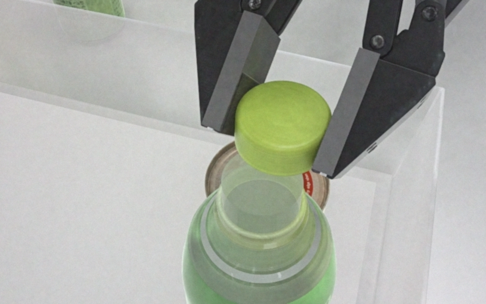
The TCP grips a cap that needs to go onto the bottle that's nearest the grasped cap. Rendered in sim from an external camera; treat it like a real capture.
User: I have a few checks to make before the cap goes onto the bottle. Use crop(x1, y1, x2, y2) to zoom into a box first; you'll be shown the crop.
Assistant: crop(180, 0, 400, 220)
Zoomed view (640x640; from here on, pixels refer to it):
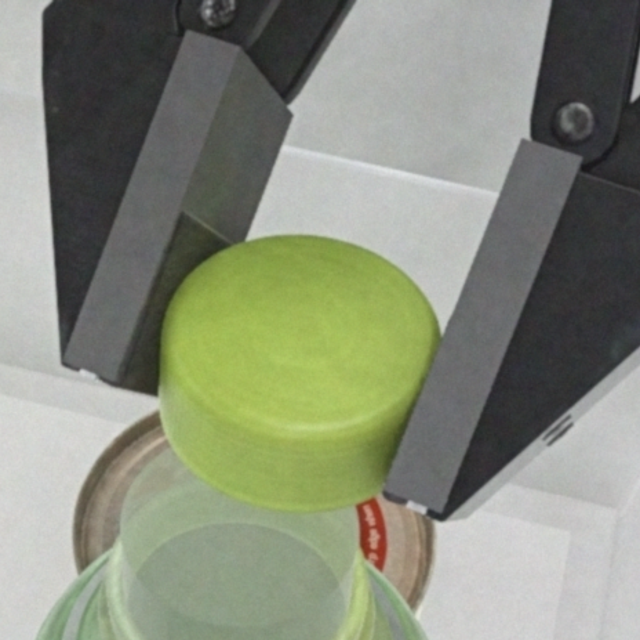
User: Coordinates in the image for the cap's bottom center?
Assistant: [294, 402]
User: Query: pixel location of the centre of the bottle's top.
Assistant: [238, 523]
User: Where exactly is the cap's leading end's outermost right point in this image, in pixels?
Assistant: [431, 412]
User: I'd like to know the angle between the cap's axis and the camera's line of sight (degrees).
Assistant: 40°
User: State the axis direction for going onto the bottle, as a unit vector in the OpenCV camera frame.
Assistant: [0.00, 0.62, 0.78]
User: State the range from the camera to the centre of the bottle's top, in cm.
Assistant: 15.7 cm
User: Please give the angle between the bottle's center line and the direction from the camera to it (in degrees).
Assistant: 35°
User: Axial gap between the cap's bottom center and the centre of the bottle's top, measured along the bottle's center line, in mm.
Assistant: 4.6 mm
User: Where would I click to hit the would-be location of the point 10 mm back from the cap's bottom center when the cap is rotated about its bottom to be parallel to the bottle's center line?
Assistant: [300, 340]
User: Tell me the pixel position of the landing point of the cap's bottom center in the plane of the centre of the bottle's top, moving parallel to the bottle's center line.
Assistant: [292, 428]
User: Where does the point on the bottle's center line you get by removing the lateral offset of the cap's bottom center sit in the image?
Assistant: [239, 497]
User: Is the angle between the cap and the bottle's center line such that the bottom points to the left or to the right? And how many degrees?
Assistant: left, 1°
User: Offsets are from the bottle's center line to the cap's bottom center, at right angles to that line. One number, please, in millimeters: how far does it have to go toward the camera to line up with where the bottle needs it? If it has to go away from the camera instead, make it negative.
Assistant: +13.5 mm
